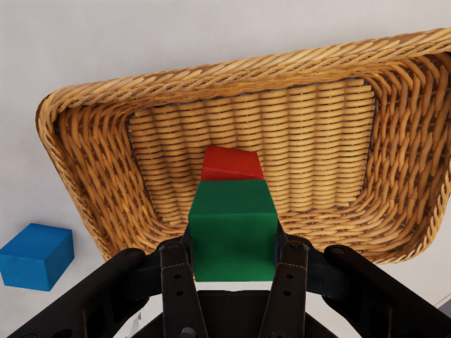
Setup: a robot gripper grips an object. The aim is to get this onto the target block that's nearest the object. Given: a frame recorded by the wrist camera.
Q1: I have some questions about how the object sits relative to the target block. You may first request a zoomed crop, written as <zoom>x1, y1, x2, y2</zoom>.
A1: <zoom>150, 130, 320, 300</zoom>
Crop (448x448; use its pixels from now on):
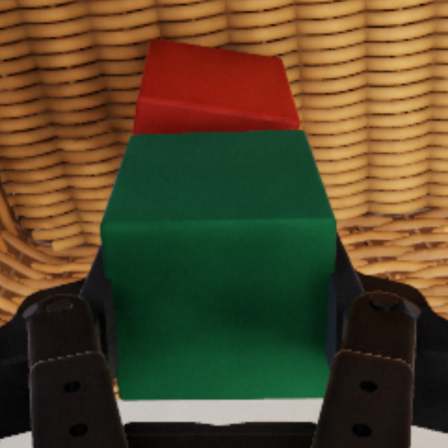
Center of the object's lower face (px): (219, 205)
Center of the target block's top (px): (206, 178)
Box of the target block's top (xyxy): [119, 96, 302, 249]
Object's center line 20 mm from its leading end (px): (219, 243)
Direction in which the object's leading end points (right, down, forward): [0.03, -0.34, 0.94]
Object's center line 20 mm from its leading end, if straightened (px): (221, 250)
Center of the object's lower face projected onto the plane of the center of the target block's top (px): (218, 184)
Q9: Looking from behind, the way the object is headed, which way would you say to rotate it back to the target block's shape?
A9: Clockwise.
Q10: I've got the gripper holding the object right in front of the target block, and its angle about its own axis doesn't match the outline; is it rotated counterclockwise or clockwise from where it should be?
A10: It's rotated 12° counterclockwise from where it should be.
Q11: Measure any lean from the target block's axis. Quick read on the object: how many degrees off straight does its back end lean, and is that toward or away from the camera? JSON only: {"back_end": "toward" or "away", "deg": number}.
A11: {"back_end": "toward", "deg": 7}
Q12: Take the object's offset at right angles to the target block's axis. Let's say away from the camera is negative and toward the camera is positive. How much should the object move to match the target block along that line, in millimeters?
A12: +2 mm
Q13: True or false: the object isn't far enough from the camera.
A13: False
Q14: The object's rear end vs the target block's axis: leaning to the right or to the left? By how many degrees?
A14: 1° left
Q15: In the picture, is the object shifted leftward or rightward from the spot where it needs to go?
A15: It's shifted rightward.
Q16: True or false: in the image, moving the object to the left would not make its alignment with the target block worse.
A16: True
